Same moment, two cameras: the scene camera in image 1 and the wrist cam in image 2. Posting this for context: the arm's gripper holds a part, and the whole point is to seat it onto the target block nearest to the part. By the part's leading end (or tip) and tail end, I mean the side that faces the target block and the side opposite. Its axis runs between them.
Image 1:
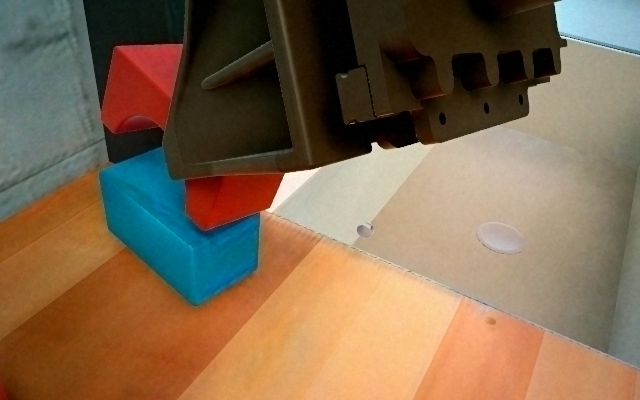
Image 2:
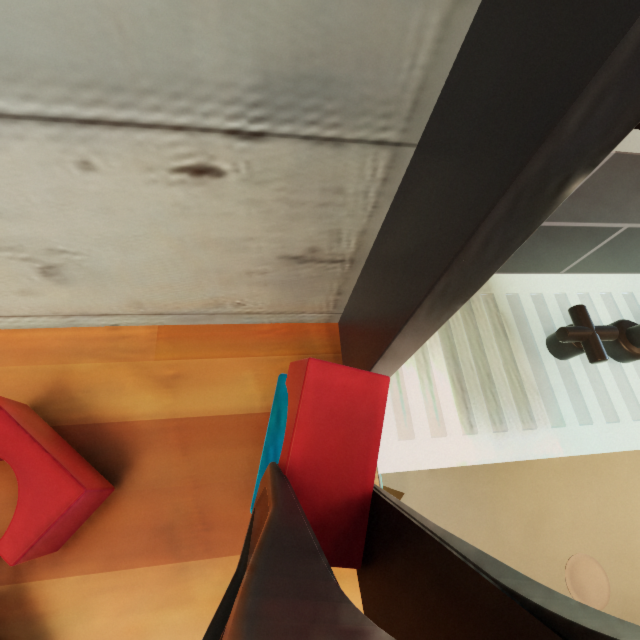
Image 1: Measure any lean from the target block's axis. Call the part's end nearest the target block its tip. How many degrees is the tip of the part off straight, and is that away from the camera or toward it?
5°, away from the camera

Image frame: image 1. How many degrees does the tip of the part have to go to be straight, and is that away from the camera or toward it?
5°, toward the camera

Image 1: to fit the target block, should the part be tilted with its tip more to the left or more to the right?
right

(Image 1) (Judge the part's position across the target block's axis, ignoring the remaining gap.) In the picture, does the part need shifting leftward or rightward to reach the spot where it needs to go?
It needs shifting leftward.

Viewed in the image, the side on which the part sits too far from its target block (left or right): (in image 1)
Right

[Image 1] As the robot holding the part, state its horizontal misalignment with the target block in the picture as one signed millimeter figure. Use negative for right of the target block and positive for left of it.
-3.1 mm
